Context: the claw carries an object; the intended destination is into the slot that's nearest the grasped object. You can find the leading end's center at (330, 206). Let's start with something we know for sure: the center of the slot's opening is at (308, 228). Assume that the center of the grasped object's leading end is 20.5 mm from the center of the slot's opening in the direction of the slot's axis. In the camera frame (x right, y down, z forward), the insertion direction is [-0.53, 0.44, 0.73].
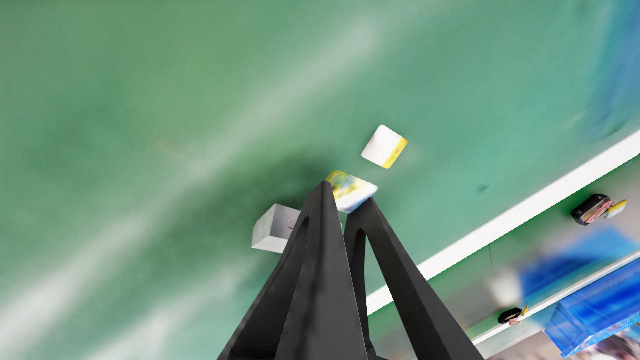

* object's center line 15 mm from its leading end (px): (348, 188)
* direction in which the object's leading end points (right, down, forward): [-0.50, 0.62, 0.61]
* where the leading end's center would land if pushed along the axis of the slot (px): (310, 218)
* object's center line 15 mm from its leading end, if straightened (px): (350, 195)
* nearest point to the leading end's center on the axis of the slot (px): (328, 217)
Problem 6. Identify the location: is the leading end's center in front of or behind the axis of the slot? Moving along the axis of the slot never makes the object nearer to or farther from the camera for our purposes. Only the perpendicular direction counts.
behind
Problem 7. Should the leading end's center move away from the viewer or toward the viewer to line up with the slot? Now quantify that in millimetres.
toward, 4.4 mm
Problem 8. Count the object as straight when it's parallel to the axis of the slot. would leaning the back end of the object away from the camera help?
no
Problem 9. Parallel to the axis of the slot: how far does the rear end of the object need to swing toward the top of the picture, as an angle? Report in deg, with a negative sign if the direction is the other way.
-11
